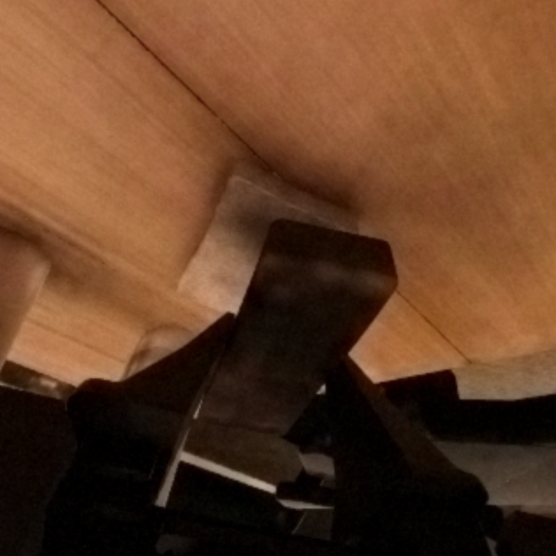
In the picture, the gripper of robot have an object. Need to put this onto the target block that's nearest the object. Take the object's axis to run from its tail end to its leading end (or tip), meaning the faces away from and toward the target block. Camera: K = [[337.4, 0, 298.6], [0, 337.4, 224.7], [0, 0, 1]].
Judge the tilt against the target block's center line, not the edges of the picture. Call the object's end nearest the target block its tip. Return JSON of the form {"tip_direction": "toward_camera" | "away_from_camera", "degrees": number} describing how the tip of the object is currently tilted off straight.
{"tip_direction": "away_from_camera", "degrees": 11}
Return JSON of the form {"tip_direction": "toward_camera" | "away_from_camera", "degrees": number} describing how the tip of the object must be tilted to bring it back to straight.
{"tip_direction": "toward_camera", "degrees": 11}
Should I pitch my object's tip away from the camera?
No.
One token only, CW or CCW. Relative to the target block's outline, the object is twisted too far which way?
CCW
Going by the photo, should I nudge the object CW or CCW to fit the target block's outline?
Nudge it 8° CW.
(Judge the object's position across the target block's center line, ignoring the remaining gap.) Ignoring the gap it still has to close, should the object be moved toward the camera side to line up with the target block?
No
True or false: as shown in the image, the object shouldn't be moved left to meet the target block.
False
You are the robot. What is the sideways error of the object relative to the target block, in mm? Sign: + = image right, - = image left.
+22.5 mm
